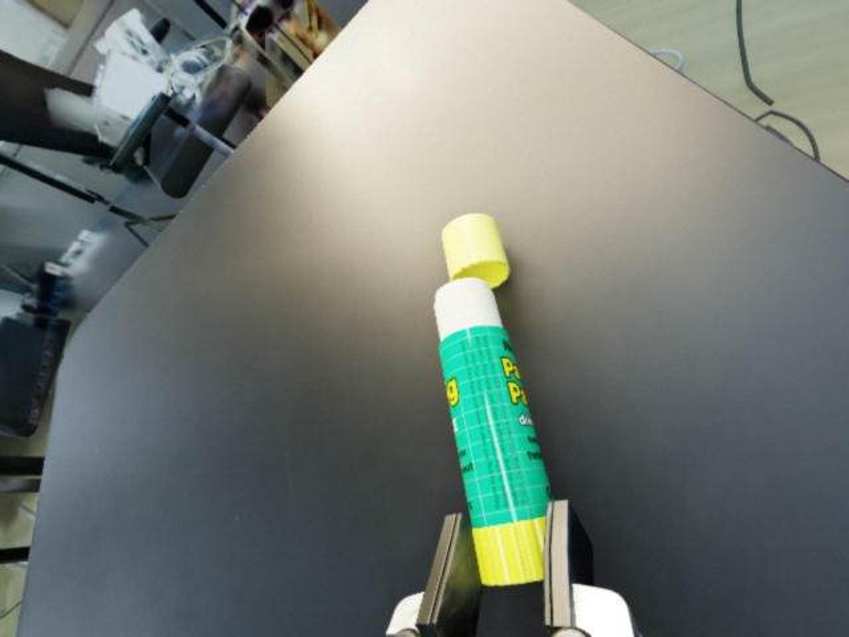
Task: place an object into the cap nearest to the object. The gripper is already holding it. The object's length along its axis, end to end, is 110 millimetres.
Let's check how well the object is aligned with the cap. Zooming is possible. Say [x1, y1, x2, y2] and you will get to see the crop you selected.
[220, 160, 610, 550]
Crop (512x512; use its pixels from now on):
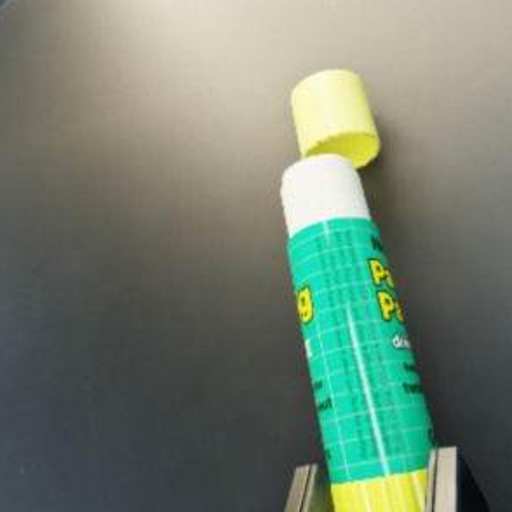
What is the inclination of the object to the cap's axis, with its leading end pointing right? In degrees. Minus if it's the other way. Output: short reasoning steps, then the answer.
Leading end at [317, 173]
50 mm back along its center line: [349, 314]
If it were straight, that would be at [347, 315]
The difference has a component of 1.9 px right
At about 3.33 px/mm, that's 1.9 / 3.33 = 0.6 mm
Its tail end leans asin(0.6 / 50) = 1° that way, so its leading end points left
Final answer: -1
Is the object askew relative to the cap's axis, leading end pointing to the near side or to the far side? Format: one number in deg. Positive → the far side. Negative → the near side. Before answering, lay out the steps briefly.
Leading end at [317, 173]
50 mm back along its center line: [349, 314]
If it were straight, that would be at [347, 315]
The difference has a component of 0.8 px to the near side
At about 0.81 px/mm, that's 0.8 / 0.81 = 1.0 mm
Its tail end leans asin(1.0 / 50) = 1° that way, so its leading end points to the far side
Final answer: 1
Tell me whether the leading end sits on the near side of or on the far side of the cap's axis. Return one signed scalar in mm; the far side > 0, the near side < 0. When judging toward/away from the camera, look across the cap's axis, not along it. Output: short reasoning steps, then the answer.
Leading end at [317, 173], cap at [341, 154]
Gap along the axis ≈ 15.3 mm
Pushed straight in, it lands at [309, 137]
Its miss has a component of 24.7 px to the near side
Scale that way ≈ 1.42 px/mm
Offset = 24.7 / 1.42 = 17.4 mm
Final answer: -17.4
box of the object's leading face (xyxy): [281, 153, 352, 192]
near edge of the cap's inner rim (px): [337, 135]
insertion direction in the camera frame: [-0.15, -0.89, 0.44]
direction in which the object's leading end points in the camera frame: [-0.15, -0.87, 0.46]
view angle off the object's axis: 60°
